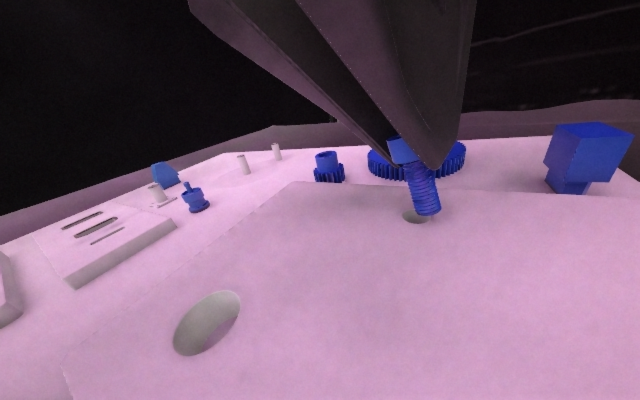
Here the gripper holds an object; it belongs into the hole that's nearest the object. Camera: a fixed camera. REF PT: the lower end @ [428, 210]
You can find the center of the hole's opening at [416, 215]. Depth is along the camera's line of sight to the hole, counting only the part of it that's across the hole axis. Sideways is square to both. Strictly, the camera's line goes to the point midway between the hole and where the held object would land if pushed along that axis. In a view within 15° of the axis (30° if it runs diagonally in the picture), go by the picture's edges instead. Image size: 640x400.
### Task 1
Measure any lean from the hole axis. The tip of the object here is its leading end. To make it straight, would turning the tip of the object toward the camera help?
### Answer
No

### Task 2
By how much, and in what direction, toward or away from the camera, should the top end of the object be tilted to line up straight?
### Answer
5° toward the camera

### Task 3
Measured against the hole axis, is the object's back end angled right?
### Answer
no

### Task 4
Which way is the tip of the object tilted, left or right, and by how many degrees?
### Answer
Right, 16 degrees
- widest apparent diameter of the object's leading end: 26 px
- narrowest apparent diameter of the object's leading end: 11 px
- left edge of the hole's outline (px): [402, 214]
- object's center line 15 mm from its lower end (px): [417, 170]
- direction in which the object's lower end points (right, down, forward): [0.40, 0.88, 0.28]
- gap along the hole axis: 3 mm
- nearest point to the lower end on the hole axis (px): [416, 209]
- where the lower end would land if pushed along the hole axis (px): [427, 216]
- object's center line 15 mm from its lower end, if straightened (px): [431, 170]
